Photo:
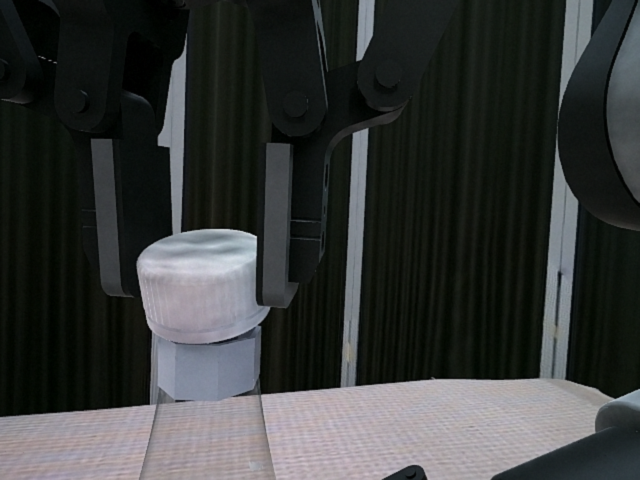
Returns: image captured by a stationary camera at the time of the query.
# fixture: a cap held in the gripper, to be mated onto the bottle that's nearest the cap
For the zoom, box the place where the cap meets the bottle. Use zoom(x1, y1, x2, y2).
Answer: zoom(130, 220, 310, 400)
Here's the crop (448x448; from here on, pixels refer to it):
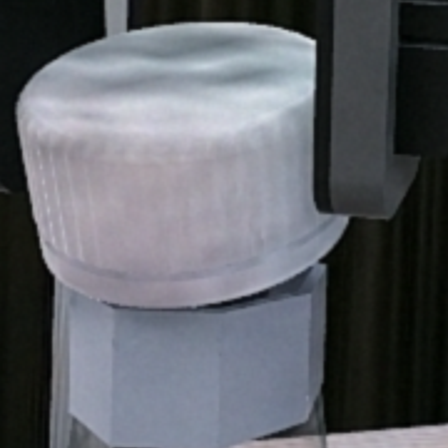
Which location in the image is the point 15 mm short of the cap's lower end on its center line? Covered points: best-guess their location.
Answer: (189, 88)
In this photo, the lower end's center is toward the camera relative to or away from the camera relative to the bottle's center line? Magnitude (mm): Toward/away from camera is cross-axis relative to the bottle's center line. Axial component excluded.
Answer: 0 mm
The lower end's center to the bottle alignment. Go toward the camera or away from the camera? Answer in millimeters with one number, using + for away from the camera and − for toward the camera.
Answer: 0
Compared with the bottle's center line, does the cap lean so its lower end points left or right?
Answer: right
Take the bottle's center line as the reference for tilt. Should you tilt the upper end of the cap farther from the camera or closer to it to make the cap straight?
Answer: farther
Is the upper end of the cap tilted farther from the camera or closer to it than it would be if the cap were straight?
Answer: closer
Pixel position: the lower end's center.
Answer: (202, 216)
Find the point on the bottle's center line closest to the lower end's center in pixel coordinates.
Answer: (207, 217)
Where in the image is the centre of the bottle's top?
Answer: (205, 273)
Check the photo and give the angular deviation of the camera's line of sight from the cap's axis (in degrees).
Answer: 59 degrees
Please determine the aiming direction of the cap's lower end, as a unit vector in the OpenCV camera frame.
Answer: [-0.02, 0.93, 0.37]
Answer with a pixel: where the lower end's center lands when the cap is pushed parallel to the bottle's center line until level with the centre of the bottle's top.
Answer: (200, 273)
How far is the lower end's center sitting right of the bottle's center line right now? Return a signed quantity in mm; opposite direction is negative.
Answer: -1
